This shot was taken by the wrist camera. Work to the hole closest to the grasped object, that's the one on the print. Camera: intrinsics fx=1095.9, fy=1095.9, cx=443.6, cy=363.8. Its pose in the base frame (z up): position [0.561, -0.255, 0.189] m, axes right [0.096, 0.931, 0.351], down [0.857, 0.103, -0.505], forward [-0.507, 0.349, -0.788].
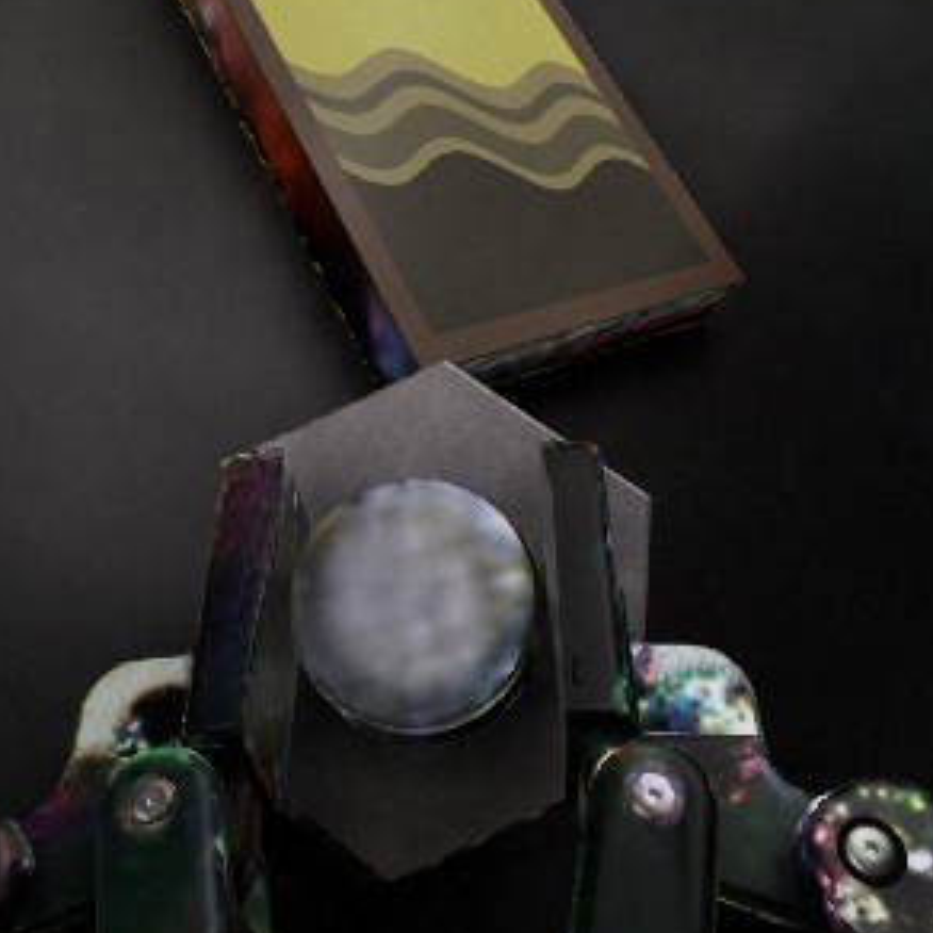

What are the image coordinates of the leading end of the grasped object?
(423, 618)
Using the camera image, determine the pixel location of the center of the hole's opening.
(417, 605)
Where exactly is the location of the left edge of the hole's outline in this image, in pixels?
(292, 606)
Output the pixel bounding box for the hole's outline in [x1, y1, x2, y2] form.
[293, 479, 545, 740]
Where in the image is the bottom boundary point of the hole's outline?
(417, 741)
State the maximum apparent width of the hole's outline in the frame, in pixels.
263
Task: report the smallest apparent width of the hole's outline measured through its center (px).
251
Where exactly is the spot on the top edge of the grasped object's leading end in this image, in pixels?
(424, 500)
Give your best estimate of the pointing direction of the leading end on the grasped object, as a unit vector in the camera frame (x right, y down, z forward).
[0.07, 0.35, 0.93]
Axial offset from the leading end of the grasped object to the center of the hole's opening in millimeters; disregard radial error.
Can't tell exactly when looking along the axis: about 0 to 7 mm. A look from the side would settle it.
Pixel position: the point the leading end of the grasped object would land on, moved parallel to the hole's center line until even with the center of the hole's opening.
(425, 620)
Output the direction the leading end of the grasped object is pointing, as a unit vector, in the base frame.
[-0.17, 0.43, -0.89]
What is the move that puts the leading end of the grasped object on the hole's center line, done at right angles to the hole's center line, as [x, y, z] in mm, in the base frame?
[-2.0, -0.9, 0.0]
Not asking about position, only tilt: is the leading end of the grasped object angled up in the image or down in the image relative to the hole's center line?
Down
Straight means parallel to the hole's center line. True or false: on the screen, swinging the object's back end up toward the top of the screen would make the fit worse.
True
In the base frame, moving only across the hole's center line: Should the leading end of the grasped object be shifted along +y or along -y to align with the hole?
-y
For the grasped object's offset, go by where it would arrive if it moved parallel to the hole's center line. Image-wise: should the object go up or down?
Up
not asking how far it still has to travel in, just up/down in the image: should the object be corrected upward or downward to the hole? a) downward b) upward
b
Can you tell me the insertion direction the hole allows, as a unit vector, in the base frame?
[-0.22, 0.46, -0.86]
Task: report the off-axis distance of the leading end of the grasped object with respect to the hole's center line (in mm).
2.2
